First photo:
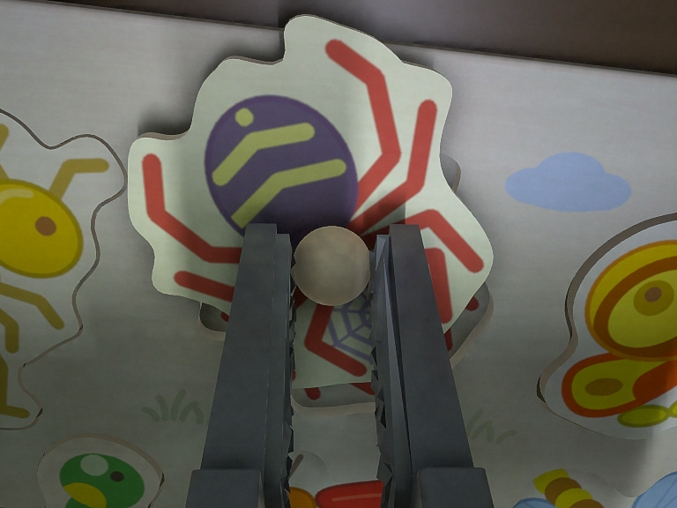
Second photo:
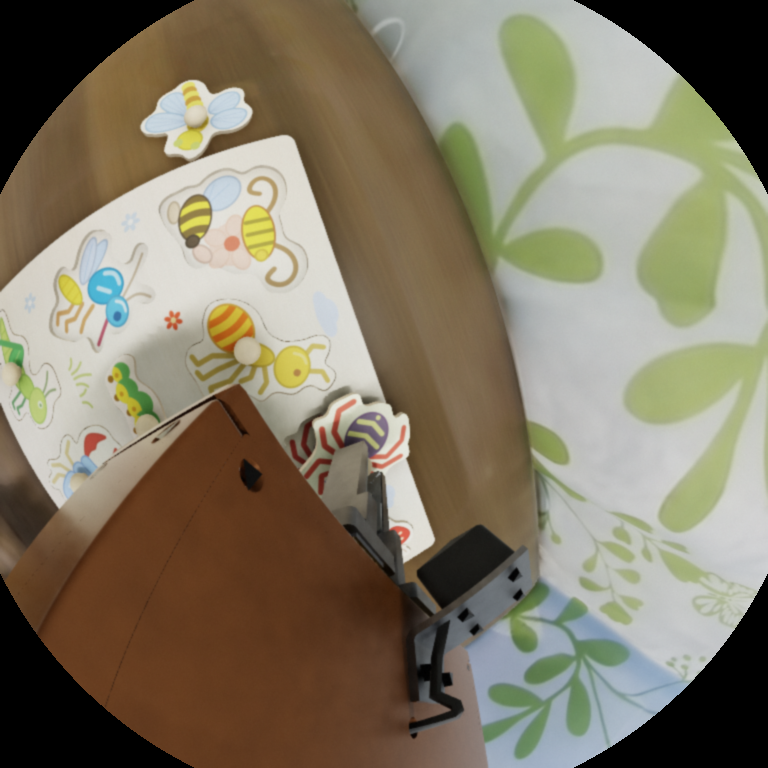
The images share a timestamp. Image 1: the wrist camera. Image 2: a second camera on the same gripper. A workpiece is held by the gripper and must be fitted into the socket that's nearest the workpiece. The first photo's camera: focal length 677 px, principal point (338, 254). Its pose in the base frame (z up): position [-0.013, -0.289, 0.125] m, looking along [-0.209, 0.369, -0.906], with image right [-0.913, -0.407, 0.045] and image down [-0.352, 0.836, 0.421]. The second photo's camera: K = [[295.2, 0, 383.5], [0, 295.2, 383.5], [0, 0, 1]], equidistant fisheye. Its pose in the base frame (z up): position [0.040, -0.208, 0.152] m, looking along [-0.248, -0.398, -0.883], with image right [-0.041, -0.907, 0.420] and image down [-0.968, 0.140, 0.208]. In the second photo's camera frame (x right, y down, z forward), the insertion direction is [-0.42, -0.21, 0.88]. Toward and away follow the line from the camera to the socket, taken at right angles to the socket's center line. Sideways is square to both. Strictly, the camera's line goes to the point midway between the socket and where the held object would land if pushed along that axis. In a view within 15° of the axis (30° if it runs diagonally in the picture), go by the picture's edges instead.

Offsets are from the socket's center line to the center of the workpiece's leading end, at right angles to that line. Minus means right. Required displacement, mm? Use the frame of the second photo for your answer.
17.6 mm
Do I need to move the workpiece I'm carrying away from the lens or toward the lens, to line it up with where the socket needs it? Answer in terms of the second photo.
I need to move it away from the lens.
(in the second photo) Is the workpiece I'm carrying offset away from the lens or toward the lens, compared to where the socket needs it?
It's offset toward the lens.
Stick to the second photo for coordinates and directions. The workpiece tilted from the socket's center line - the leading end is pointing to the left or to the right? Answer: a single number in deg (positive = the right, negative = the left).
-1
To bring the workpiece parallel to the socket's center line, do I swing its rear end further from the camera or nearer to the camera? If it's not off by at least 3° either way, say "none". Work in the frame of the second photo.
none
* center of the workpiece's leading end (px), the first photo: (320, 218)
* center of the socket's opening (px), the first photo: (345, 281)
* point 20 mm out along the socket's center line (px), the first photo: (351, 335)
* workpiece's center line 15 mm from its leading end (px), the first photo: (321, 254)
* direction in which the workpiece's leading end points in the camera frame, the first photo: [-0.04, -0.41, 0.91]
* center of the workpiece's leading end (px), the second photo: (356, 451)
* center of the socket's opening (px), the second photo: (329, 467)
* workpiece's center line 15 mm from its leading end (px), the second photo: (367, 463)
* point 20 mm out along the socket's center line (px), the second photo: (339, 484)
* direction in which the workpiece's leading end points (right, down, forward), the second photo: [-0.43, -0.20, 0.88]
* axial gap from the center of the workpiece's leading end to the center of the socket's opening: 10.4 mm
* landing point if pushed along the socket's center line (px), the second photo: (350, 443)
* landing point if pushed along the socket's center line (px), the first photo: (318, 197)
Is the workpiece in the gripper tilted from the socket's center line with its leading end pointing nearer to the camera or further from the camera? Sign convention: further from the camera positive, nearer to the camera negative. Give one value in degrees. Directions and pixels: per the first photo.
1
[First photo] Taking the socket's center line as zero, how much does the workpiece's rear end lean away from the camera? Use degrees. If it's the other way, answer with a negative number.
-1
